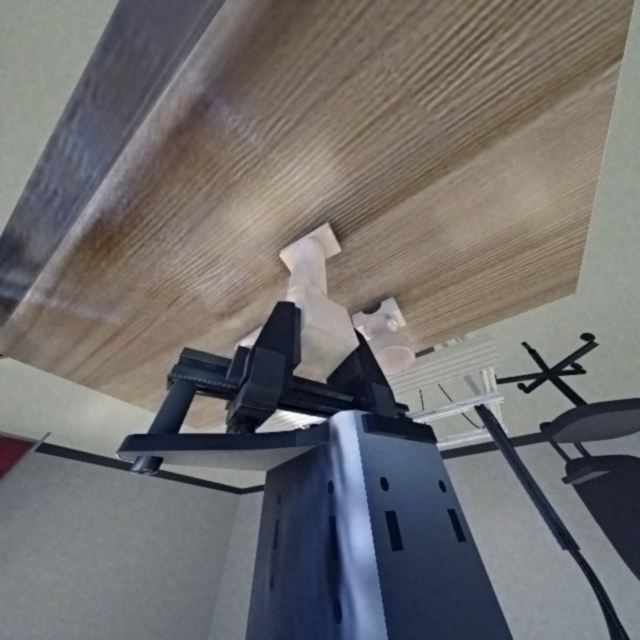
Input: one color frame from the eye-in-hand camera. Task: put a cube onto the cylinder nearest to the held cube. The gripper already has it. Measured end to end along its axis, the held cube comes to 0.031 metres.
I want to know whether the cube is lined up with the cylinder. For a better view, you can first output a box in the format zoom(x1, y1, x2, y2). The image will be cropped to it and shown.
zoom(230, 250, 370, 390)
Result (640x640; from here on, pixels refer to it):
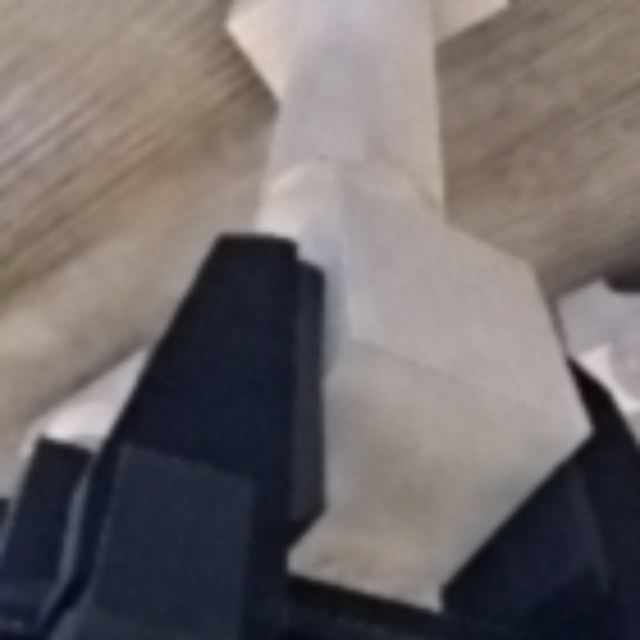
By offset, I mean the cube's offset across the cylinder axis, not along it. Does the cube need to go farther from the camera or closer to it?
Farther from the camera, by 6 mm.
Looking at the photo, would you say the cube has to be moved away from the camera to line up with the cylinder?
Yes
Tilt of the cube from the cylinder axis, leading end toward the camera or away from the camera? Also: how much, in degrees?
2° away
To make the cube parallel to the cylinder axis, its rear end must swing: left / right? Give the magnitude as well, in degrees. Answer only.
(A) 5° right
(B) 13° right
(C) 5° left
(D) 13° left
C
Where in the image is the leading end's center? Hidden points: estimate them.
(379,303)
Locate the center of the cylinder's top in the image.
(350,238)
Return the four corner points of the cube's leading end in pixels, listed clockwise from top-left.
(336,170), (531,262), (414,410), (231,343)
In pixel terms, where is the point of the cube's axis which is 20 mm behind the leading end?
(393,408)
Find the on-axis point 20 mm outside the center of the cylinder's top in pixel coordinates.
(343,320)
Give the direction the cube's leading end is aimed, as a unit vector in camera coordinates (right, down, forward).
[-0.11, -0.62, 0.78]
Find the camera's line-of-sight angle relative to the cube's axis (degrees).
37
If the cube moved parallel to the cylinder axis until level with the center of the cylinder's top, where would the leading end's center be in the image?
(382,209)
